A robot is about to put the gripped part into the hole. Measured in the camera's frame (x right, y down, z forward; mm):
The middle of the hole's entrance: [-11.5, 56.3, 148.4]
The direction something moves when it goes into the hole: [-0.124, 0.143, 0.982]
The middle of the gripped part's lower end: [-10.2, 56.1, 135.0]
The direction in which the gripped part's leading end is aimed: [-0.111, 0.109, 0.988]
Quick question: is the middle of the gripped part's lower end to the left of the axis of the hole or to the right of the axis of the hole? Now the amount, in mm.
0.3 mm left

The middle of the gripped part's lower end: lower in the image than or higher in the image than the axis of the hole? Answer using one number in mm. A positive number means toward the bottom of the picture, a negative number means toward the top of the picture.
1.8

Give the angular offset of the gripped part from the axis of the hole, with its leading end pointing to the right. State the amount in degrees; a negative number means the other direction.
1

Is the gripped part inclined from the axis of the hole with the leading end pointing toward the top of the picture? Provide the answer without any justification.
Yes
